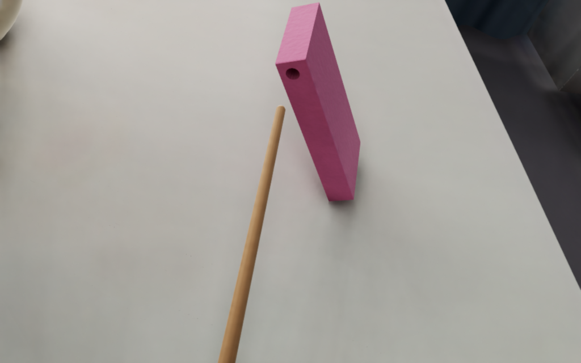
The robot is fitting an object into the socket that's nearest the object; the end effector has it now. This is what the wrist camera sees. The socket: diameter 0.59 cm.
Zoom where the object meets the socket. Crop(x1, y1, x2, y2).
crop(220, 30, 370, 180)
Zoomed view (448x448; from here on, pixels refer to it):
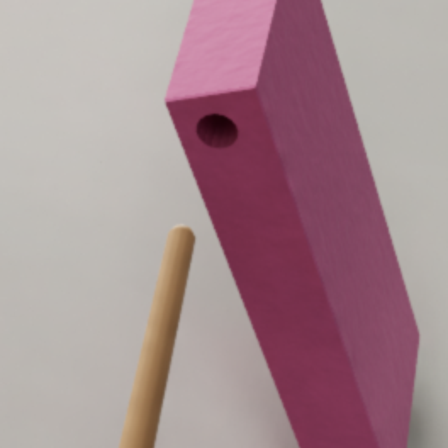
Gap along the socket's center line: 16.8 mm
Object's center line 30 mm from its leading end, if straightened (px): [141, 388]
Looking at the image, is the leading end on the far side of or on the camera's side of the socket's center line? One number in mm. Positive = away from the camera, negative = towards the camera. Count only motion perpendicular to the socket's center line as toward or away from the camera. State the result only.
3.8
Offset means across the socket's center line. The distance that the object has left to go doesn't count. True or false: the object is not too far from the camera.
False
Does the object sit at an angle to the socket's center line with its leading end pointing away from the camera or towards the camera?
Towards
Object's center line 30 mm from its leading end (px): [142, 418]
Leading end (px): [183, 228]
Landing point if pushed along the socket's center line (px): [204, 149]
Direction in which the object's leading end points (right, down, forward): [0.16, -0.87, 0.47]
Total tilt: 12.1 deg
